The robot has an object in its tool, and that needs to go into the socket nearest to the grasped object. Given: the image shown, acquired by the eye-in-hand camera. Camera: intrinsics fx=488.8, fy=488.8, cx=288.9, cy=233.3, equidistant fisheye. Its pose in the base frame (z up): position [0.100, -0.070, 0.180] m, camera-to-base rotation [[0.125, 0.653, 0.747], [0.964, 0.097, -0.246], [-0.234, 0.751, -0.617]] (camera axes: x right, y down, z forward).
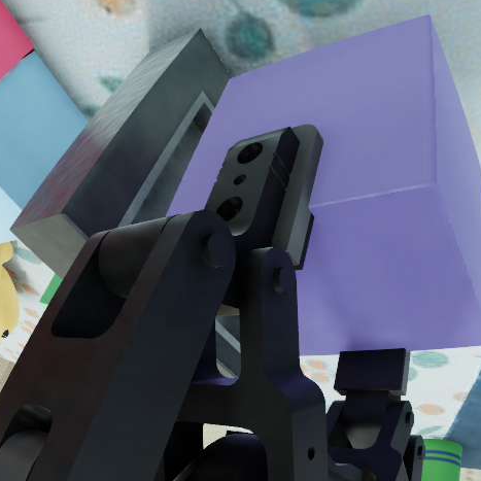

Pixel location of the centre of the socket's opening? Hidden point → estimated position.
(221, 222)

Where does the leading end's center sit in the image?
(256, 218)

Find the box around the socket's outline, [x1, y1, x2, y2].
[127, 101, 283, 345]

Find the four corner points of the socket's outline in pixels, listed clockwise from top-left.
(204, 101), (283, 218), (242, 345), (127, 228)

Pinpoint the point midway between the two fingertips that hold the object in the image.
(343, 231)

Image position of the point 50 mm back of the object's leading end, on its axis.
(398, 192)

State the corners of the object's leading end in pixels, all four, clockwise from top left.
(228, 78), (317, 207), (285, 357), (155, 237)

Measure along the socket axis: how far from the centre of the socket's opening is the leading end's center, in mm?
27.6 mm

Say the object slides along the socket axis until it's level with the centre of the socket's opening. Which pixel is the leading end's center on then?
(195, 229)

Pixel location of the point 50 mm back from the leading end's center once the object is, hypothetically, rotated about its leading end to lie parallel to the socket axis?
(398, 193)

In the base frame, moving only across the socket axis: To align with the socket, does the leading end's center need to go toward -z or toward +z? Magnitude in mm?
-z, 13.2 mm

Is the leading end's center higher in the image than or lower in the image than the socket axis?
lower

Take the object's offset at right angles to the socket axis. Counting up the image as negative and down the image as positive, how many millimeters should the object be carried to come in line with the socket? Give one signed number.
-0.9 mm

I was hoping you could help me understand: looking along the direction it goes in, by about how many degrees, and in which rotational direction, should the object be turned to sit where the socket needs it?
4° clockwise

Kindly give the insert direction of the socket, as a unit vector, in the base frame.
[0.34, -0.94, 0.00]

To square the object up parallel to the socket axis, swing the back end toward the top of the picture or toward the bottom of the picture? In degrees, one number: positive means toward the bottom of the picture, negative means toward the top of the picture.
+1

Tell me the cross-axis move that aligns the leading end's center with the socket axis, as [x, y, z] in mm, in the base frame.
[10.1, 3.7, -13.2]

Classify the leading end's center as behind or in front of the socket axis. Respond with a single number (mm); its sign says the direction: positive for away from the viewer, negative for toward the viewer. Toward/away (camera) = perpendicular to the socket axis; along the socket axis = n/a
-17.0

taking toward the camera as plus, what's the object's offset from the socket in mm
+17.0 mm
